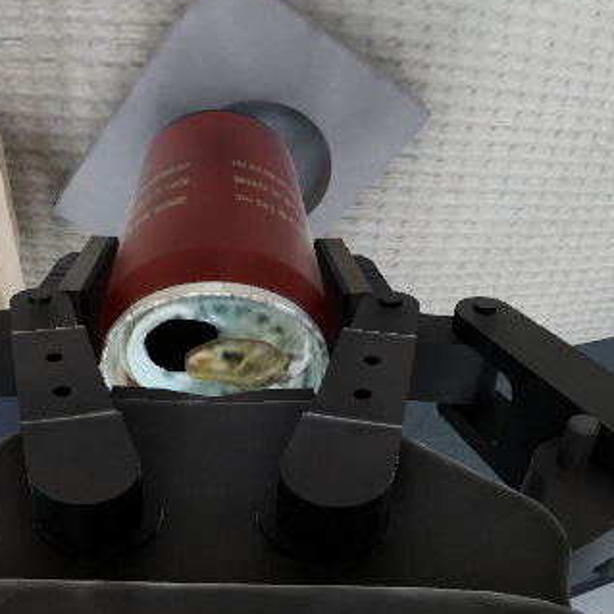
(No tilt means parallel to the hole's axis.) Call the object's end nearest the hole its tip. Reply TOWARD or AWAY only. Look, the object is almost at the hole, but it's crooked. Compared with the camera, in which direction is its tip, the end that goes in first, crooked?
AWAY
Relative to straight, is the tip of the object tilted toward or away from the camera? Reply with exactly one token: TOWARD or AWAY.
AWAY
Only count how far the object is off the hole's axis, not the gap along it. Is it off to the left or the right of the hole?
left
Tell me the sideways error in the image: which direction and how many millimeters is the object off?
Left, 13.2 mm
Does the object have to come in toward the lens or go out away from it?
out
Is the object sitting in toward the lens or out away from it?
in
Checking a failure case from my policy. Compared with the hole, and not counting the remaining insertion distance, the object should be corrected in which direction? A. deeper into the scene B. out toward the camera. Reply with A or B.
A
